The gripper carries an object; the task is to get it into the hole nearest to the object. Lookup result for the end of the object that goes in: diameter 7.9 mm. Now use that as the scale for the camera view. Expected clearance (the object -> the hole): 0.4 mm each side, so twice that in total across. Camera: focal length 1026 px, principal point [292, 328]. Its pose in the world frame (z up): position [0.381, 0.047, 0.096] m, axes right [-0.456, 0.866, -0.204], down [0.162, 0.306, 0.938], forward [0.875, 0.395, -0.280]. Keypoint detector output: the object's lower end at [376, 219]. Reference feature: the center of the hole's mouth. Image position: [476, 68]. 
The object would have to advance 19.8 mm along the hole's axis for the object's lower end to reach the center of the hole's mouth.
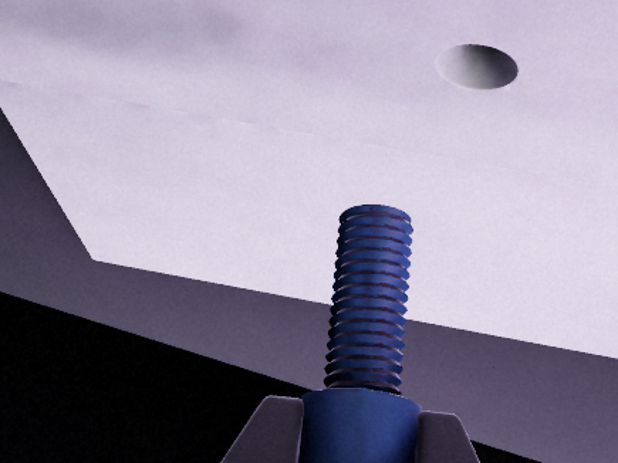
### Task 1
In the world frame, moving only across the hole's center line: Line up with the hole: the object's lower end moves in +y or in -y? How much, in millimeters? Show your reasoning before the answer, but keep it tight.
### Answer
Move right ≈ 7.6 mm, along [-0.50, 0.87, 0.00]
Move away from the camera ≈ 0.0 mm, along [0.87, 0.50, 0.00]
y: 7.6 × 0.87 + 0.0 × 0.5 = 6.6 mm
Answer: 6.6 mm +y

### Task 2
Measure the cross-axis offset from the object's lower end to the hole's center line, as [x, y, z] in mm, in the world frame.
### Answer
[-3.8, 6.6, 0.0]

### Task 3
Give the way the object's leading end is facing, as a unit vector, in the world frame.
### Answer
[0.05, -0.09, -0.99]

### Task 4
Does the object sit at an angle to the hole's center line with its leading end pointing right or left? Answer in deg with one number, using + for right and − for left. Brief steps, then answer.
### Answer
Leading end at [376, 219]
20 mm back along its center line: [360, 403]
If it were straight, that would be at [340, 400]
The difference has a component of 20.8 px right
At about 9.97 px/mm, that's 20.8 / 9.97 = 2.1 mm
Its tail end leans asin(2.1 / 20) = 6° that way, so its leading end points left
Answer: -6

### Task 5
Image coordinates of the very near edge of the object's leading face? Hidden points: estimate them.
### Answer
[377, 204]

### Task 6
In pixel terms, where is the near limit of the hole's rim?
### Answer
[482, 46]

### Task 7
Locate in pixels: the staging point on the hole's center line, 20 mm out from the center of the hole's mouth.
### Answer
[447, 233]

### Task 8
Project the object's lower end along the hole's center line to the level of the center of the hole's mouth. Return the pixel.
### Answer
[408, 57]

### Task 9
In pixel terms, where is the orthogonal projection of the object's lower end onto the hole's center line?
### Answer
[447, 232]

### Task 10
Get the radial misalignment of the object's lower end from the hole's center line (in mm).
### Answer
7.6

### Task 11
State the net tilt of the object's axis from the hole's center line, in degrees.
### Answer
6
